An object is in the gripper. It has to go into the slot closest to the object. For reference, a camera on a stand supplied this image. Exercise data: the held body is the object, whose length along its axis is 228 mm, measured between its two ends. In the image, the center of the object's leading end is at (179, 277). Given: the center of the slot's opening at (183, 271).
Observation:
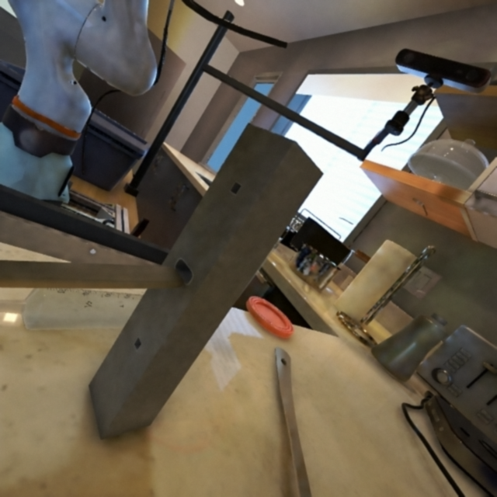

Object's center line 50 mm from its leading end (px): (70, 274)
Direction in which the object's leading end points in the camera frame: [0.68, 0.10, 0.73]

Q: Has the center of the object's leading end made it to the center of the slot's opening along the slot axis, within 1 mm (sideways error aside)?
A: Yes
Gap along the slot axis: 0 mm
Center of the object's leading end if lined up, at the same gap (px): (183, 271)
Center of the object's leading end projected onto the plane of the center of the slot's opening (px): (180, 277)

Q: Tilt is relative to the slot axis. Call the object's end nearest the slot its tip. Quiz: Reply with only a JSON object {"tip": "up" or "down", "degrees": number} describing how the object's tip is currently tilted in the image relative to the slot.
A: {"tip": "up", "degrees": 8.7}

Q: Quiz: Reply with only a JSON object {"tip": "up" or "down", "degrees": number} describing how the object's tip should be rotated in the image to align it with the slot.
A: {"tip": "down", "degrees": 8.7}

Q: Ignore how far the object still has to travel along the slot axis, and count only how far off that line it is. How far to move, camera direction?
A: 2 mm toward the camera.

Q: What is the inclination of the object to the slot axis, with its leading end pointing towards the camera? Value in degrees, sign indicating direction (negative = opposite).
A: 3.6
